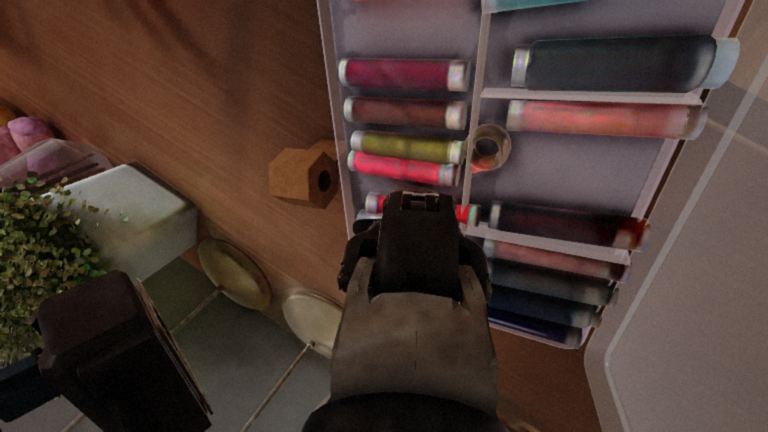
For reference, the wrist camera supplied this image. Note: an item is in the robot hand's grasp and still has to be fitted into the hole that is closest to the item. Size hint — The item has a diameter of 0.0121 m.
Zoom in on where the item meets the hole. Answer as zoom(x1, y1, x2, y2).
zoom(310, 130, 420, 240)
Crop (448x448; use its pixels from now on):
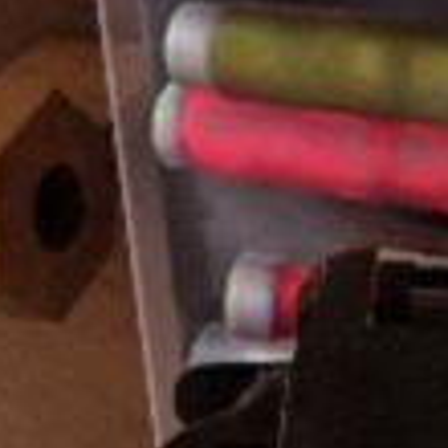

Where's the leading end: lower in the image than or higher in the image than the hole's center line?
lower

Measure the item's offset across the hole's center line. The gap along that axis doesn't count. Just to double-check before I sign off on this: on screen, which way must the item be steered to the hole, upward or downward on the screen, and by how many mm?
Upward, 9.3 mm

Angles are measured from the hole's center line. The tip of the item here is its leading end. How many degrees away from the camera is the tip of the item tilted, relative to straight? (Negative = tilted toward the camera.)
-11.6°

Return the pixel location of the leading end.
(237, 295)

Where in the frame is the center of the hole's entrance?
(59, 208)

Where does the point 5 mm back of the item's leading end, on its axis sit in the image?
(271, 299)

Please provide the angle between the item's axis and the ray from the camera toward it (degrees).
75.3°

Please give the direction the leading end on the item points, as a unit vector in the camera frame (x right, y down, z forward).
[-0.97, -0.13, 0.20]

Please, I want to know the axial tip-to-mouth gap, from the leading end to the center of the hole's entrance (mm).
31.8 mm

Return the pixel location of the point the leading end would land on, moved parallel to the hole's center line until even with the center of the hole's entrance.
(52, 268)

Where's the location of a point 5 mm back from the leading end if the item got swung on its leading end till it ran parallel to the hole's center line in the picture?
(269, 299)
